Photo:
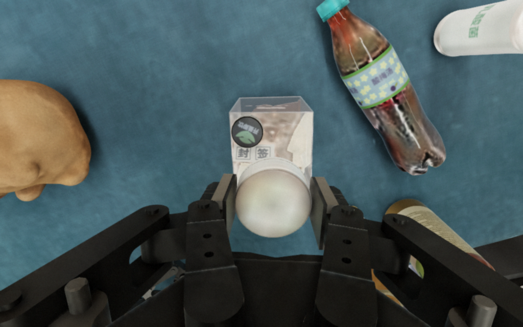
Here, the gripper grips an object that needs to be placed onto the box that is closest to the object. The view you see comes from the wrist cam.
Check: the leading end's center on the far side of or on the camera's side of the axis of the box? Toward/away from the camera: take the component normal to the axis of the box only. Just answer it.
camera's side
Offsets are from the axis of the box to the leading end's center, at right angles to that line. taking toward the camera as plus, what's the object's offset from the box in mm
+16.7 mm
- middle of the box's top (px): (272, 152)
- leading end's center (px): (272, 190)
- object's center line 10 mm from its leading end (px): (272, 197)
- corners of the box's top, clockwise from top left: (228, 112), (314, 109), (311, 189), (234, 191)
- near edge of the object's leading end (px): (270, 156)
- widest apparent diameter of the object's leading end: 70 px
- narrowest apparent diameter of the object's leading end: 64 px
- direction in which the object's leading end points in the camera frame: [0.02, -0.33, 0.94]
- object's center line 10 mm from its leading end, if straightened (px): (272, 198)
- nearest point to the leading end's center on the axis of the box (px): (276, 215)
